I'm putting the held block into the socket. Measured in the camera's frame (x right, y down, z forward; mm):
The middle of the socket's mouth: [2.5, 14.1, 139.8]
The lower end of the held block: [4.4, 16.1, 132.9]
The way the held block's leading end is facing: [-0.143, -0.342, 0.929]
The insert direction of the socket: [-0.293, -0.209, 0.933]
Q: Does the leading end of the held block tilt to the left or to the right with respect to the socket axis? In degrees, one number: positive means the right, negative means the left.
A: 9
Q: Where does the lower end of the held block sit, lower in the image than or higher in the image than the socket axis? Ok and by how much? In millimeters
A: Lower, 0.4 mm
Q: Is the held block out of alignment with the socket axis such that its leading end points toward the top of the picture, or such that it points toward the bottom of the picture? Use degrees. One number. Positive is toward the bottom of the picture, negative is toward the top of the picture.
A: -7
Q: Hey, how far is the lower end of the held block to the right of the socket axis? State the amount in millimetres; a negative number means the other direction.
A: -0.3
